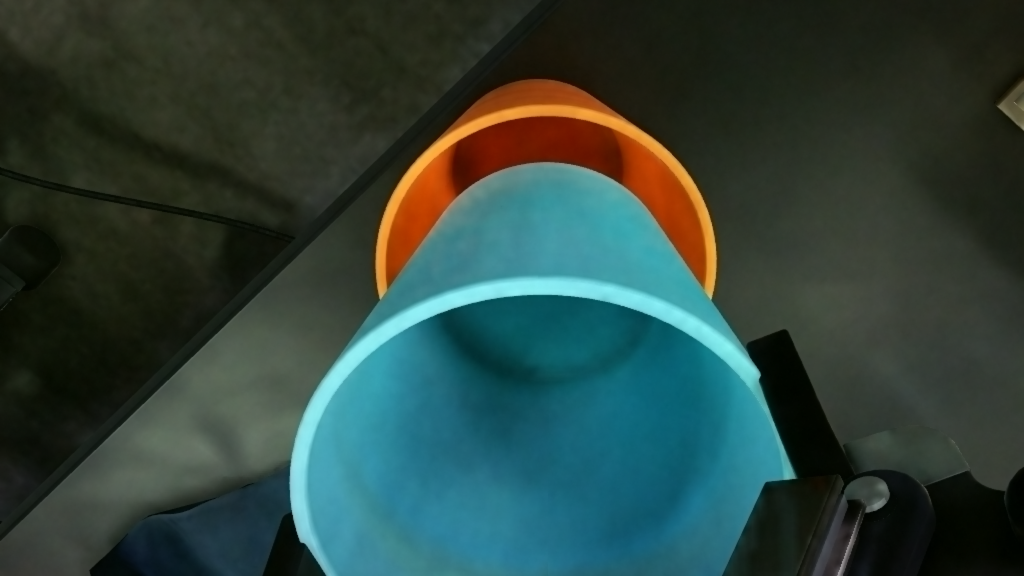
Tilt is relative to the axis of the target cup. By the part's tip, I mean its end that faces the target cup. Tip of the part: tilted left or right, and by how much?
Right by 2°

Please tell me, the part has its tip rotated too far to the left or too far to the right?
Too far to the right.

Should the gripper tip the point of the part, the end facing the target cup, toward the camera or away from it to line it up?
Away from it

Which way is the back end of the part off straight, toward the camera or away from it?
Away from the camera, by 2°.

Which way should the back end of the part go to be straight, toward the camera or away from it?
Toward the camera, by 2°.

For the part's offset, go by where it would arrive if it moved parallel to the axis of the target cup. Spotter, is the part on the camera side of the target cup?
Yes
